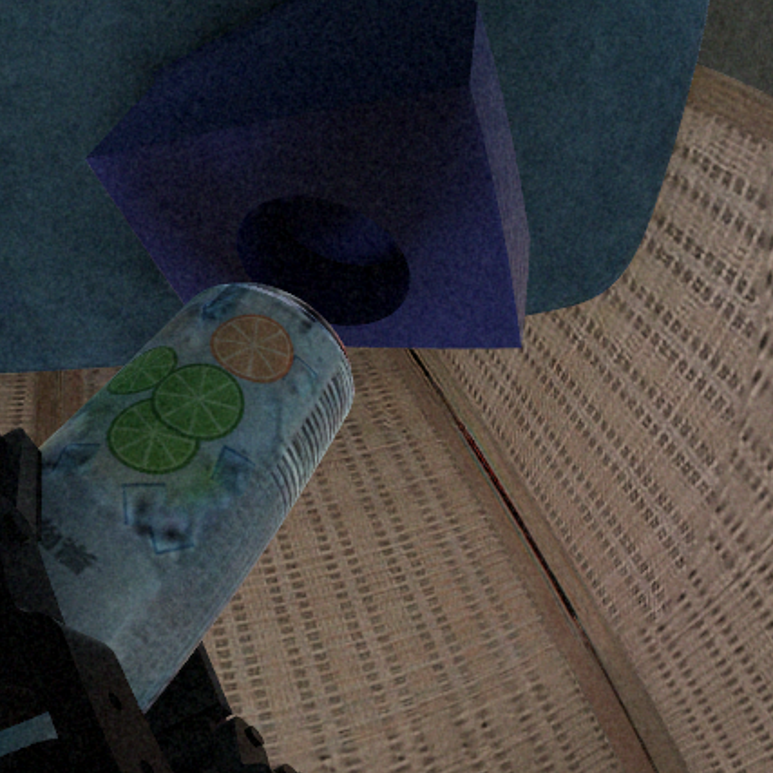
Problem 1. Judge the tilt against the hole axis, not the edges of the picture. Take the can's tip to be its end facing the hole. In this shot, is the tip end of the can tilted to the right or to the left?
It's tilted to the right.
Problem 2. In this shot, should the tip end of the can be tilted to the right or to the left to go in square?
It should be tilted to the left.
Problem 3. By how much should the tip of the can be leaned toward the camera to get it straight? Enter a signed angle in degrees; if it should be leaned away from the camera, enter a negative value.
10.1°
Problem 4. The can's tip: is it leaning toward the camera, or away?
away
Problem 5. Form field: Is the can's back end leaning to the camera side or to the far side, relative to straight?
The back end leans 10.1° to the camera side.
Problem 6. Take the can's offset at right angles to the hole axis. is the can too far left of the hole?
yes
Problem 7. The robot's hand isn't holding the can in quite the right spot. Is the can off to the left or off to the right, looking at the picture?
It's off to the left.
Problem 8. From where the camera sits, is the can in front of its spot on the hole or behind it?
behind
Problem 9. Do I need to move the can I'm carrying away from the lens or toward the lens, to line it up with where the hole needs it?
I need to move it toward the lens.
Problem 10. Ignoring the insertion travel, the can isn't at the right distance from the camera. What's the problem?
It's too far from the camera.
